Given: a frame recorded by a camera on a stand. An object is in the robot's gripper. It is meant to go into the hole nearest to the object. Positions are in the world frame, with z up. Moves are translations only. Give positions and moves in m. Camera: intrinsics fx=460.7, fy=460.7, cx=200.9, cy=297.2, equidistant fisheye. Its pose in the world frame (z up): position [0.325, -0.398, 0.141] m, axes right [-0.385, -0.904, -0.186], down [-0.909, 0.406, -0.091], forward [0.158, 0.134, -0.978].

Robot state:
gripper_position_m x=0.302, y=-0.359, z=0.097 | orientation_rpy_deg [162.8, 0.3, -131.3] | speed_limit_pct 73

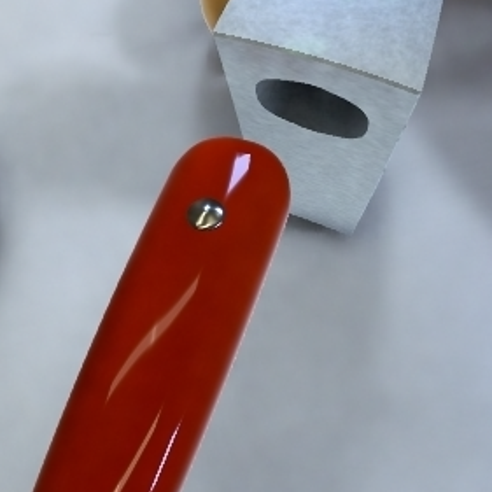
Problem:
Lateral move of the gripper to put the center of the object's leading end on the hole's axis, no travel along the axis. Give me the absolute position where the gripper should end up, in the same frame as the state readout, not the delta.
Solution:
x=0.297, y=-0.363, z=0.093
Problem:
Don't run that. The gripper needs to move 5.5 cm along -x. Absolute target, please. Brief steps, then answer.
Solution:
Now at x=0.302, y=-0.359, z=0.097
Move by x=-0.055, y=0.000, z=0.000
x: 0.302 - 0.055 = 0.247
y: -0.359 + 0.000 = -0.359
z: 0.097 + 0.000 = 0.097
So: x=0.247, y=-0.359, z=0.097
